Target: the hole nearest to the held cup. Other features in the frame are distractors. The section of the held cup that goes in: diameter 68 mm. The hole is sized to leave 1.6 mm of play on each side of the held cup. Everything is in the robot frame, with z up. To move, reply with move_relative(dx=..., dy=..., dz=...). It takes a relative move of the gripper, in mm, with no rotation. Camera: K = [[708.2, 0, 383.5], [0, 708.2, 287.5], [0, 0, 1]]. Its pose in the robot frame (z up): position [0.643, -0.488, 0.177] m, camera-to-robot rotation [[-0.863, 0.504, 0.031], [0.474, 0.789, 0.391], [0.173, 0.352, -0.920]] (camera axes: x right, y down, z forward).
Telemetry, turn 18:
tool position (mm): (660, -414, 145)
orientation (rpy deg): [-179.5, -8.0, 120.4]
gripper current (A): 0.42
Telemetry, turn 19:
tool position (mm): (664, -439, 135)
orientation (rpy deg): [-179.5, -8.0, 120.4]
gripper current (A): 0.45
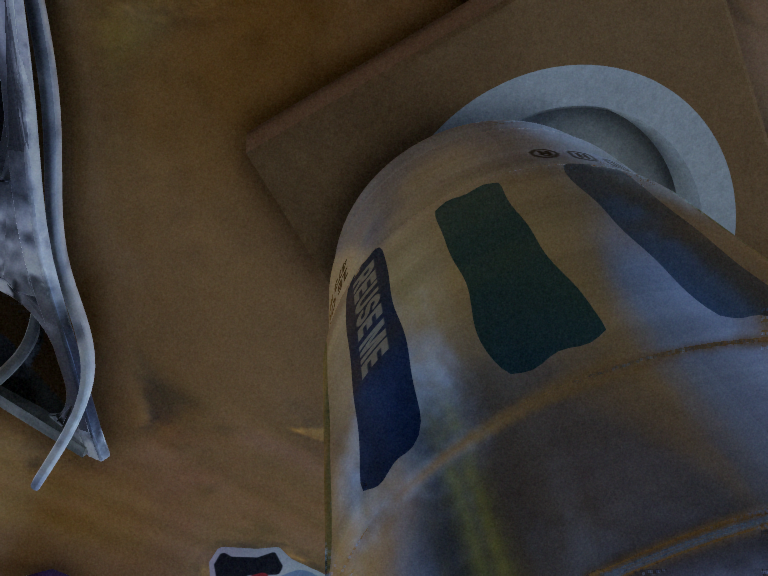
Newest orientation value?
[-179.5, -8.0, 120.4]
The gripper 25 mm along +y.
move_relative(dx=0, dy=25, dz=0)
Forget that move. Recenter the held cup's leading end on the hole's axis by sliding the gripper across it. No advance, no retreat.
move_relative(dx=-18, dy=13, dz=0)
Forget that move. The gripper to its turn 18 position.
move_relative(dx=-4, dy=25, dz=10)
